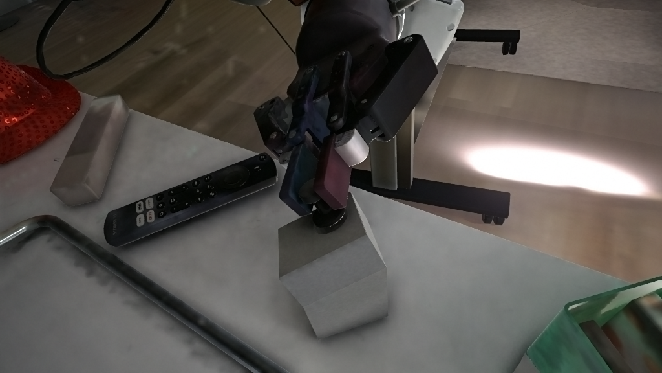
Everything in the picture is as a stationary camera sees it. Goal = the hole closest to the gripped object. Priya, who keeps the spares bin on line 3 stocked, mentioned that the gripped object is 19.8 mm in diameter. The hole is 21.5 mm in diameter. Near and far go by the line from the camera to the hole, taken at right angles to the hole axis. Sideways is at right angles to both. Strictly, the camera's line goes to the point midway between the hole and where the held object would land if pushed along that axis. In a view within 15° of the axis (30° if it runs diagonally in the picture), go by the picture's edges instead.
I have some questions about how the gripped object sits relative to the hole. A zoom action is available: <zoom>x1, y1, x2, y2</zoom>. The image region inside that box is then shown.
<zoom>280, 160, 380, 260</zoom>
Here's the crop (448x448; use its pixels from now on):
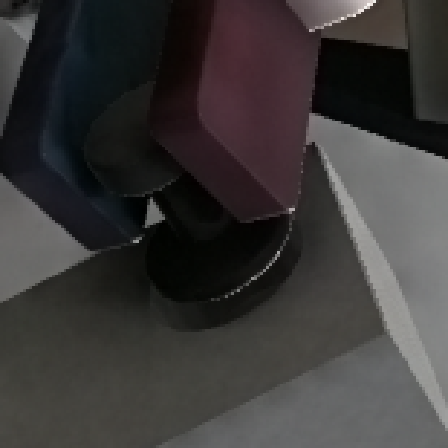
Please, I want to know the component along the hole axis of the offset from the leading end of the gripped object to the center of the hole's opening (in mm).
1.7
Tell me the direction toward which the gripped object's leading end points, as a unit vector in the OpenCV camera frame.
[0.46, 0.73, 0.51]
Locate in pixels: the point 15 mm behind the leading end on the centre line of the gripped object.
[167, 162]
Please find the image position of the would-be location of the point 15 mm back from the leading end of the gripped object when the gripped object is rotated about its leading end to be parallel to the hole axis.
[167, 161]
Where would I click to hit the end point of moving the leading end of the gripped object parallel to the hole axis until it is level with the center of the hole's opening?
[229, 256]
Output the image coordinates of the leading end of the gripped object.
[223, 247]
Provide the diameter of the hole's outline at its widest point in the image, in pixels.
174
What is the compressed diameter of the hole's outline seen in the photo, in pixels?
98
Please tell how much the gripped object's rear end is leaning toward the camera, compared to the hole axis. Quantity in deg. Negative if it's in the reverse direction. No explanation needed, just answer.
0.5
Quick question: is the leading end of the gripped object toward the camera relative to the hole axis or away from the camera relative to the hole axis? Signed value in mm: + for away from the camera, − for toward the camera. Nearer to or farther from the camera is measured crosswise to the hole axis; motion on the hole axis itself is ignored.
1.3
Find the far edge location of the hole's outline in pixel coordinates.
[200, 227]
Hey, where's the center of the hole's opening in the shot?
[225, 266]
